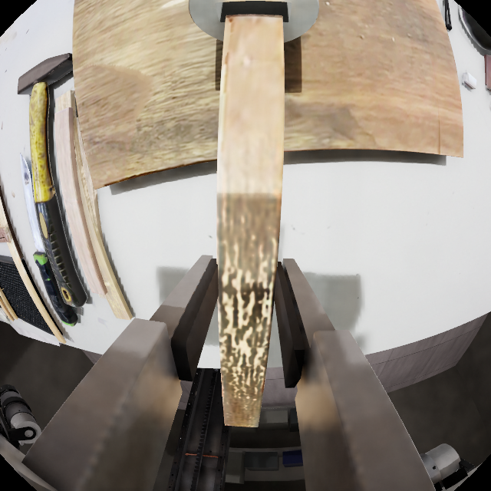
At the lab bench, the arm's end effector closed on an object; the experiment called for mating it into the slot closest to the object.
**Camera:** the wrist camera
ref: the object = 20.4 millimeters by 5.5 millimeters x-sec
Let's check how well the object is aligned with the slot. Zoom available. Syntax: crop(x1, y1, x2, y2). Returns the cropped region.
crop(150, 0, 410, 260)
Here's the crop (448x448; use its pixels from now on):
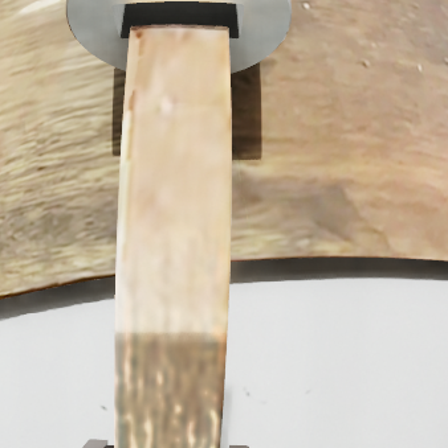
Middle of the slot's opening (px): [178, 19]
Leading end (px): [179, 31]
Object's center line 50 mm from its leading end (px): [174, 232]
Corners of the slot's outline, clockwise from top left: [110, 5], [244, 4], [239, 38], [119, 38]
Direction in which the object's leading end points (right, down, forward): [0.03, -0.96, -0.28]
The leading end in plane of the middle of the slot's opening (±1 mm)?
Yes
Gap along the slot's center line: 0.4 mm
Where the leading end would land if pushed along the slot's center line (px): [179, 30]
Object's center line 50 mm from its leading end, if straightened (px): [173, 224]
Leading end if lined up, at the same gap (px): [178, 20]
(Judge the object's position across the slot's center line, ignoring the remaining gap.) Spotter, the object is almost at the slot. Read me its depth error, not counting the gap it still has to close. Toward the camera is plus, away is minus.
-3.6 mm
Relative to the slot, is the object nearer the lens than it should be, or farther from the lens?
Farther
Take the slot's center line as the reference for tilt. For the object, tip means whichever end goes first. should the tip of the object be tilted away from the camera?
yes
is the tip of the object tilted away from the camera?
no
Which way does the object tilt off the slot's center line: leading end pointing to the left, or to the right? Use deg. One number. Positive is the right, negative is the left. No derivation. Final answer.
-0.2
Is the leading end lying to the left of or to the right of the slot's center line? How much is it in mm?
Right, 0.3 mm
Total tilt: 5.8 deg
